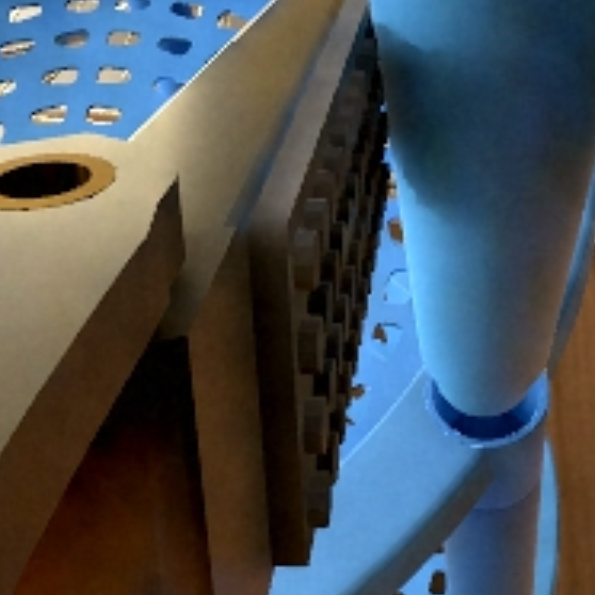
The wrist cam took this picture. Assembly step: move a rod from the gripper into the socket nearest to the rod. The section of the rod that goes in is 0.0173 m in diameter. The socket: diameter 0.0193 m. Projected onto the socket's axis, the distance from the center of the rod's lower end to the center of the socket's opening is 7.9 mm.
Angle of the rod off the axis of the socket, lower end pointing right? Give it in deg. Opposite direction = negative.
-1
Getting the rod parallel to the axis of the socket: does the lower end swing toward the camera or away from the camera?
toward
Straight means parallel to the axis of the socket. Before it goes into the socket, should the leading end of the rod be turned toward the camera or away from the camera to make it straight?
toward
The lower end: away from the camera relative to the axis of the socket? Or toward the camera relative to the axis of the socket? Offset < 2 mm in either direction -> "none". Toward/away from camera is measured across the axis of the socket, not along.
none
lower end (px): (483, 369)
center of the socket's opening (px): (486, 389)
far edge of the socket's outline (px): (485, 342)
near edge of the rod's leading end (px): (484, 418)
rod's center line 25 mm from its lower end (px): (485, 326)
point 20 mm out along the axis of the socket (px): (485, 333)
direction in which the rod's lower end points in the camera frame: [0.04, 0.41, 0.91]
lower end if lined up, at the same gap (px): (486, 368)
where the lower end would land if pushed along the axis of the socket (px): (484, 390)
